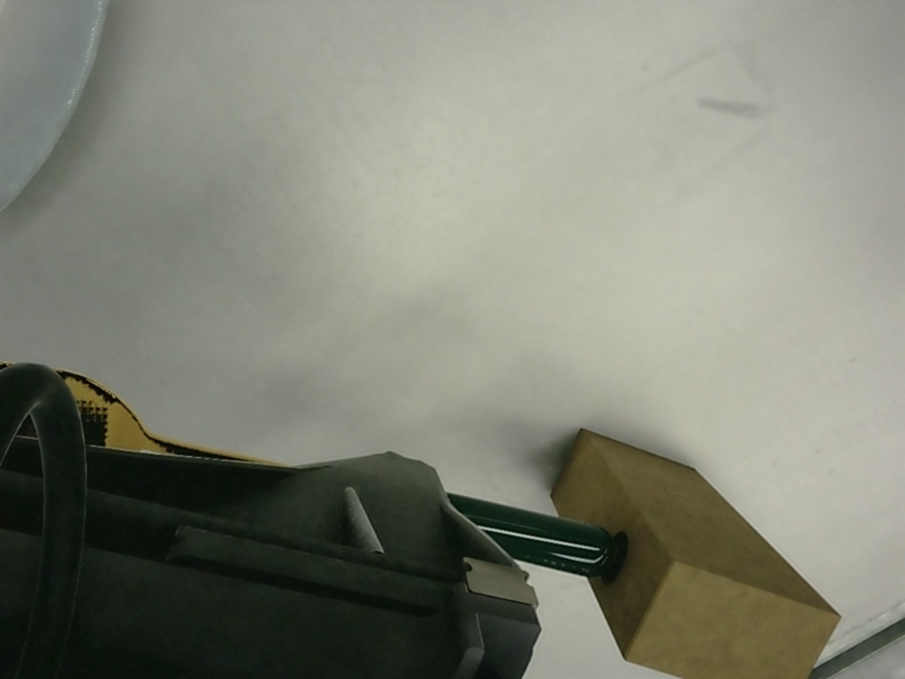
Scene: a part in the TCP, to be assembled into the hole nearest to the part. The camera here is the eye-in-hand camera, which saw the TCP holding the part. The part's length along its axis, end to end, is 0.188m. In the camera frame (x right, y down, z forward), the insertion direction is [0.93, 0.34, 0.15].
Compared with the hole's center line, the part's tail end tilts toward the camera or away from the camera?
Toward
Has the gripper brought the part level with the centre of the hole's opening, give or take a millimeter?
Yes
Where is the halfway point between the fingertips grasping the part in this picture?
(364, 485)
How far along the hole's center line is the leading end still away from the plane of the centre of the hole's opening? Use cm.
0.06 cm
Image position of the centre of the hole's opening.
(614, 558)
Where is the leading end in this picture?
(612, 556)
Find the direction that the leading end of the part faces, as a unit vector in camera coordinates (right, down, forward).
[0.94, 0.28, 0.20]
